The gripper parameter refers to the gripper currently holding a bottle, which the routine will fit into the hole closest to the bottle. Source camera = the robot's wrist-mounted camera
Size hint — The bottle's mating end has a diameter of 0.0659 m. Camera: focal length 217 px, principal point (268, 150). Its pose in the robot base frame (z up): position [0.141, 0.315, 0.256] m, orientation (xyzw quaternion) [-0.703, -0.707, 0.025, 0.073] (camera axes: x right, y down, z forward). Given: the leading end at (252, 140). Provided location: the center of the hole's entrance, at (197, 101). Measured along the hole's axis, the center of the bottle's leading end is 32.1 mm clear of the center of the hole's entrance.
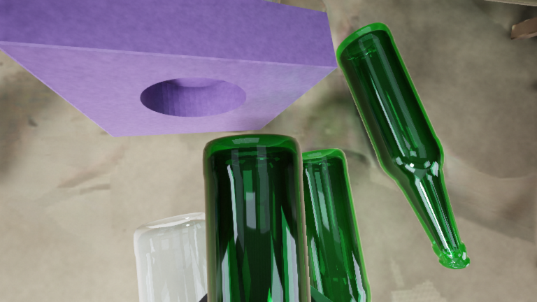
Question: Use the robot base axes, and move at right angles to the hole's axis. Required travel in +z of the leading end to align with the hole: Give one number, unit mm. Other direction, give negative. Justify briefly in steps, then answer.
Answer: Move right ≈ -33.8 mm, along [-0.14, 0.99, -0.10]
Move away from the camera ≈ 3.6 mm, along [0.01, -0.09, -1.00]
z: -33.8 × -0.1 + 3.6 × -1.0 = -0.2 mm
Answer: -0.2

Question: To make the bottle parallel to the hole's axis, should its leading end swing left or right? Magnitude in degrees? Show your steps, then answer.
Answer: Leading end at (252, 140)
50 mm back along its center line: (255, 214)
If it were straight, that would be at (262, 214)
The difference has a component of 5.9 px left
At about 1.51 px/mm, that's 5.9 / 1.51 = 3.9 mm
Its rear end leans asin(3.9 / 50) = 4° that way, so its leading end points right
Answer: Left, 4°

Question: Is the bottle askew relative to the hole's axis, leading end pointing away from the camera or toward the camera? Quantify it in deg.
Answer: Toward, 3°

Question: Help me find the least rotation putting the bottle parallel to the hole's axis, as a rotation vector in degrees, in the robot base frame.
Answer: [0, -3, 5]

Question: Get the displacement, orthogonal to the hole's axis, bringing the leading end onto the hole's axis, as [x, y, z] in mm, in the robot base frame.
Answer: [4.9, -33.6, -0.3]
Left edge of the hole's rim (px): (143, 105)
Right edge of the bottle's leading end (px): (293, 138)
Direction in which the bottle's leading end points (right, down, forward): [-0.06, -0.99, 0.09]
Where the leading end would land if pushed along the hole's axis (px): (246, 95)
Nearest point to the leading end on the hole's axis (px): (202, 146)
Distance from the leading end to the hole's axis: 34.0 mm
